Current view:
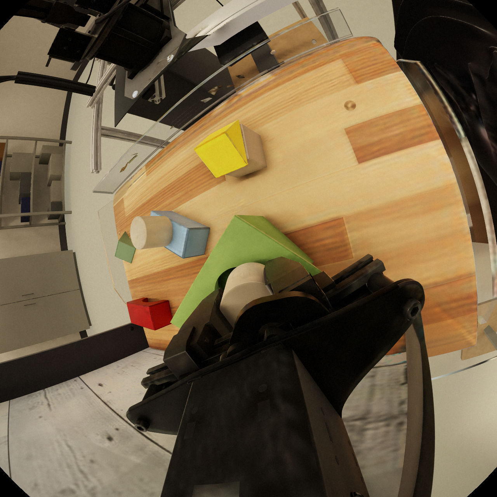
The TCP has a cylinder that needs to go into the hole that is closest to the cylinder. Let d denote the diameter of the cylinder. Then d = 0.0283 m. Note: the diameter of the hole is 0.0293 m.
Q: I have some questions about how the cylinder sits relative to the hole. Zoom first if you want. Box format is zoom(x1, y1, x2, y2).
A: zoom(190, 220, 330, 360)
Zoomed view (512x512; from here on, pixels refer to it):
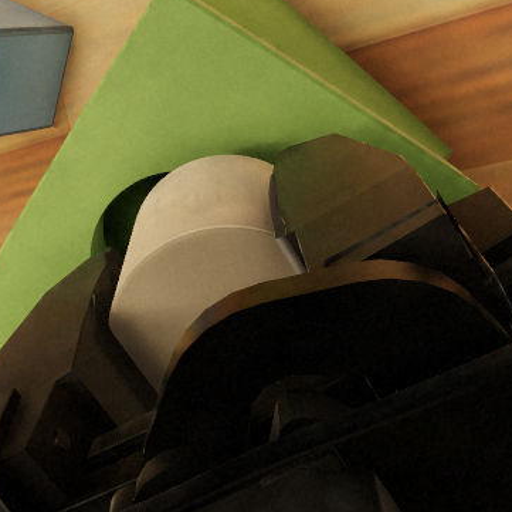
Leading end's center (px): (227, 245)
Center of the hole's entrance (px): (181, 260)
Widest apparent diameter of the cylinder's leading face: 189 px
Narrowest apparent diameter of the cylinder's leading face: 174 px
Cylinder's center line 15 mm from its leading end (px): (228, 287)
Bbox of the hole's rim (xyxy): [90, 170, 273, 343]
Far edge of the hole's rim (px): (182, 343)
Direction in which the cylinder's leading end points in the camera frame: [0.01, -0.22, 0.98]
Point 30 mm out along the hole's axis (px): (175, 339)
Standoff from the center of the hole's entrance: 7.6 mm
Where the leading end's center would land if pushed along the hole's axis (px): (226, 229)
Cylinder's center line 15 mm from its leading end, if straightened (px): (230, 280)

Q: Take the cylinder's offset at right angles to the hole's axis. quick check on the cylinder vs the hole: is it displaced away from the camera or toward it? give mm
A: toward the camera, 5.1 mm

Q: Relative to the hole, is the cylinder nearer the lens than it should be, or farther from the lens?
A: Nearer

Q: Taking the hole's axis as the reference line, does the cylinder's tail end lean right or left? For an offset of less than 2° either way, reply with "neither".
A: neither

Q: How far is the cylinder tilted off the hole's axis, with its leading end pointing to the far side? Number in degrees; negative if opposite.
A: -4.0

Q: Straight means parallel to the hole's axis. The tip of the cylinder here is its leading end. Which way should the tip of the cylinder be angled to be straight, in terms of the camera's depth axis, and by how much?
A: Away from the camera, 4.0°
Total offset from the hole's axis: 8.8 mm
